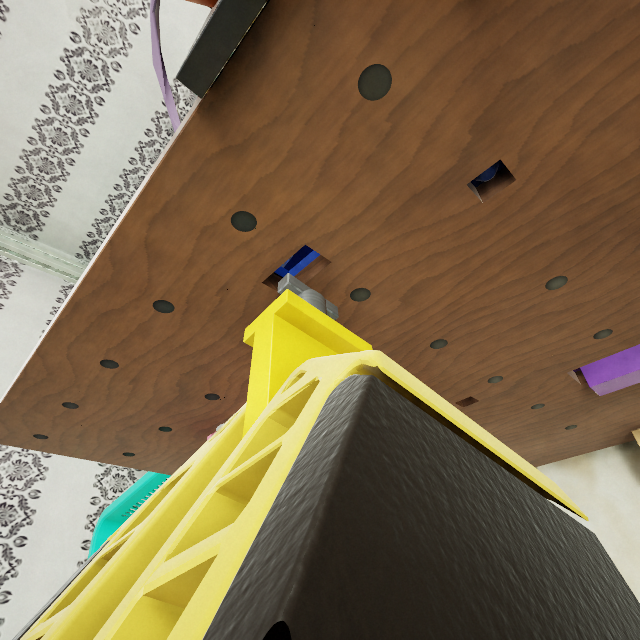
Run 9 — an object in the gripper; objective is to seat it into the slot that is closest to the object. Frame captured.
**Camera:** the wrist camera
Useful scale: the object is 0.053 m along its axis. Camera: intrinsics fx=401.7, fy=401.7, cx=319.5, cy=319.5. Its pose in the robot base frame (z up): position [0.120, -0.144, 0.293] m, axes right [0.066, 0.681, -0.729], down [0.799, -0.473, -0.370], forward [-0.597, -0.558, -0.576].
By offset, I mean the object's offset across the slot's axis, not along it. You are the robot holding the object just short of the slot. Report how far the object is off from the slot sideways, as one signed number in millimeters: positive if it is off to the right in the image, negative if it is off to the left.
+3 mm
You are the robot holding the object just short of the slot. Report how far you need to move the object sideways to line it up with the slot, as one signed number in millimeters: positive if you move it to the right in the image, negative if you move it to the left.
-3 mm
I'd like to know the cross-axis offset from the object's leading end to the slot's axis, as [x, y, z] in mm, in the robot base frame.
[0.0, -5.1, -0.5]
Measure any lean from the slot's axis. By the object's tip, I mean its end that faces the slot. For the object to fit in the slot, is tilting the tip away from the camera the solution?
No
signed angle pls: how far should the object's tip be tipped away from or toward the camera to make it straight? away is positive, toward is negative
-11°
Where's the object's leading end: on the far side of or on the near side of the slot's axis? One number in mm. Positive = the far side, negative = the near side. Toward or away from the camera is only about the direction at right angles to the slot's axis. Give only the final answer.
-4
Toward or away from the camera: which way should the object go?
Away from the camera
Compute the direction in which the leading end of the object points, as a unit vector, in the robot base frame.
[-0.98, -0.14, -0.16]
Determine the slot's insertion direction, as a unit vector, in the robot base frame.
[-1.00, 0.00, -0.02]
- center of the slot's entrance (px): (295, 272)
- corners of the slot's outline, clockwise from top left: (262, 282), (305, 244), (331, 261), (287, 296)
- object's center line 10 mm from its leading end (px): (309, 322)
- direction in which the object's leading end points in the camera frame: [-0.04, -0.66, 0.75]
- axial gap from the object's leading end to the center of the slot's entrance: 12 mm
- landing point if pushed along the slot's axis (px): (307, 260)
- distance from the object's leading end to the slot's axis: 5 mm
